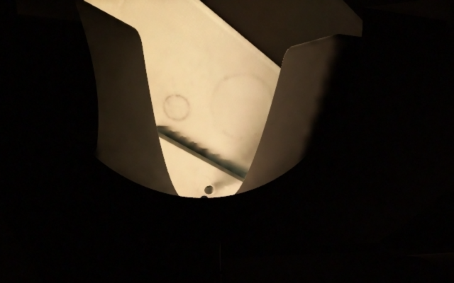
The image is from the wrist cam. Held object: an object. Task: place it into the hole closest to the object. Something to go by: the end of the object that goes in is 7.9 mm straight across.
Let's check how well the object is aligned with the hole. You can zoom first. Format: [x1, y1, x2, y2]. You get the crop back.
[140, 150, 240, 250]
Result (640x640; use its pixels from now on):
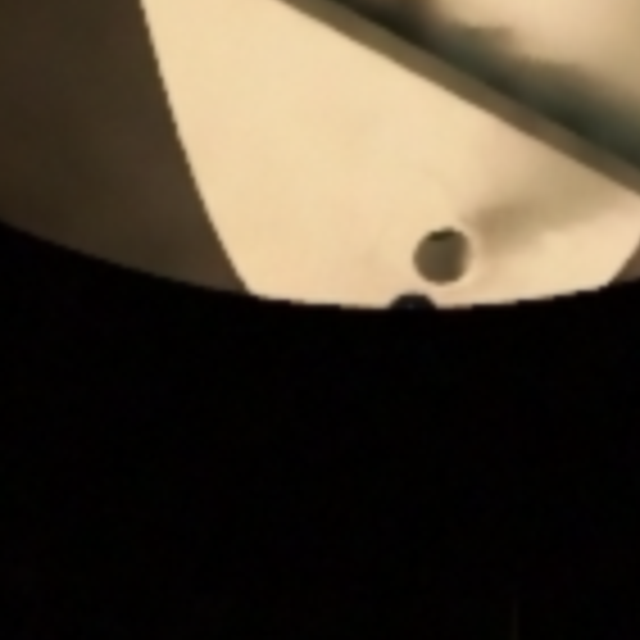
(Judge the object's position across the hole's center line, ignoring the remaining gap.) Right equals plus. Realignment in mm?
5.6 mm
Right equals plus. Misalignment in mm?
-5.6 mm
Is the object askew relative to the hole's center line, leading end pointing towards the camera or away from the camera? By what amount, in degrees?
Unclear from this view: somewhere between 12° towards and 28° away. I'd look again from closer, or from another side.
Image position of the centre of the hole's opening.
[444, 257]
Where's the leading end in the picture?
[411, 320]
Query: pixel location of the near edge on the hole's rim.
[441, 229]
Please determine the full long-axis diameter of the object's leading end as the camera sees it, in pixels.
62 px
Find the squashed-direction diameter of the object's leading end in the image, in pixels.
58 px
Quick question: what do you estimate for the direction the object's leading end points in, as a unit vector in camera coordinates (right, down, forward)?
[-0.16, 0.01, 0.99]
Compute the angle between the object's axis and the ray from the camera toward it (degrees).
19°
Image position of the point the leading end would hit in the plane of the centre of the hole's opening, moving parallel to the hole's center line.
[406, 263]
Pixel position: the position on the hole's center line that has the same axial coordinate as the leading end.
[453, 313]
